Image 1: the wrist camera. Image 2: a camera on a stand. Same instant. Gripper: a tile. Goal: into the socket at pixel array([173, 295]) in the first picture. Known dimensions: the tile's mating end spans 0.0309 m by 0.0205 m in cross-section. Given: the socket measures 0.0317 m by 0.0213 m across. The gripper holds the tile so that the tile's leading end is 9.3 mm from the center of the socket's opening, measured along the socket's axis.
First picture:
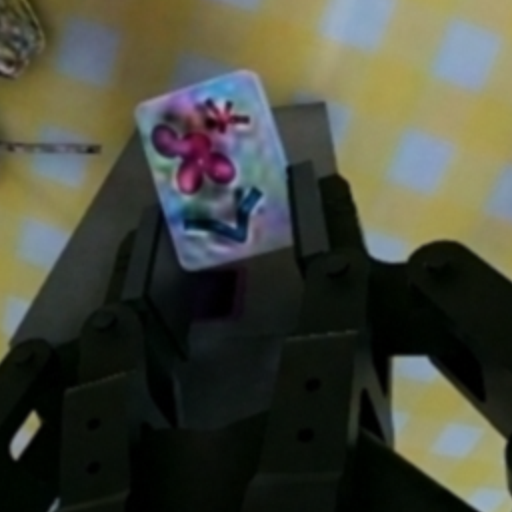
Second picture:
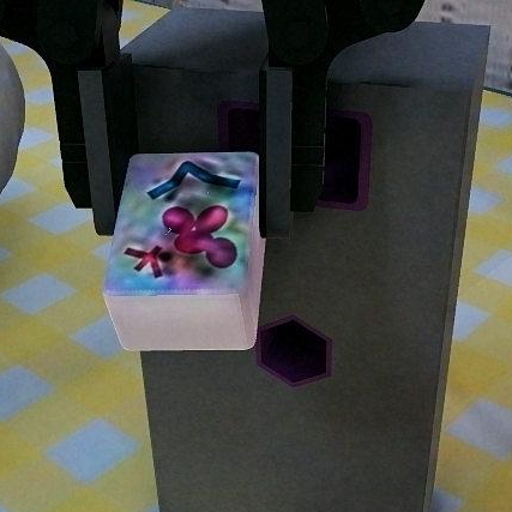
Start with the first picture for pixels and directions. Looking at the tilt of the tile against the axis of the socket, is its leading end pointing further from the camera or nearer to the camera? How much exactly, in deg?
20 degrees nearer
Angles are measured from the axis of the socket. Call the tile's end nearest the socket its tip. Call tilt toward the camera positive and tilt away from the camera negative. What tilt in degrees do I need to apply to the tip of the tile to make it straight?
-20°
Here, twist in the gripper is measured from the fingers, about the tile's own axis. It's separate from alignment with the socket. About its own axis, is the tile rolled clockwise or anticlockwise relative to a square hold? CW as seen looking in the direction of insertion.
Anticlockwise
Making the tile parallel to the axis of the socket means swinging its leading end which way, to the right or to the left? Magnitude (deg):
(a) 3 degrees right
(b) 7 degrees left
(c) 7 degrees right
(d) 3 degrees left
b
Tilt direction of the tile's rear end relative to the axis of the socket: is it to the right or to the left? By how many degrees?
7 degrees left
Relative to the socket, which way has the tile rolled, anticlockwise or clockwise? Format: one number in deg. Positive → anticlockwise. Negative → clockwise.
1
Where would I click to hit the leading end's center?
[248, 250]
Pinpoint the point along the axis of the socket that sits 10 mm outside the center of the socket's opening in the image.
[166, 262]
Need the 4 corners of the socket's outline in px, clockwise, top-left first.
[123, 276], [238, 269], [231, 316], [104, 322]
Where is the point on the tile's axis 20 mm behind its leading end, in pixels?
[225, 173]
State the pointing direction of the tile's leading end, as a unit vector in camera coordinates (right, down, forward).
[0.28, 0.96, -0.03]
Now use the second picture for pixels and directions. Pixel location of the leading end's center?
[201, 182]
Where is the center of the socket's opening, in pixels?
[293, 156]
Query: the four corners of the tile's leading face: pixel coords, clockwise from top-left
[129, 150], [260, 148], [268, 212], [146, 213]
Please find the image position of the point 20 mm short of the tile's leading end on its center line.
[190, 244]
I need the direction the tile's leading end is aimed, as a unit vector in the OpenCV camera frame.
[0.08, -0.80, 0.59]
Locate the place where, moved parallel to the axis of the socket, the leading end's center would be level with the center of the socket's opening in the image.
[213, 166]
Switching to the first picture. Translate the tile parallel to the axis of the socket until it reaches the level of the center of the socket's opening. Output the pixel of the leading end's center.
[252, 280]
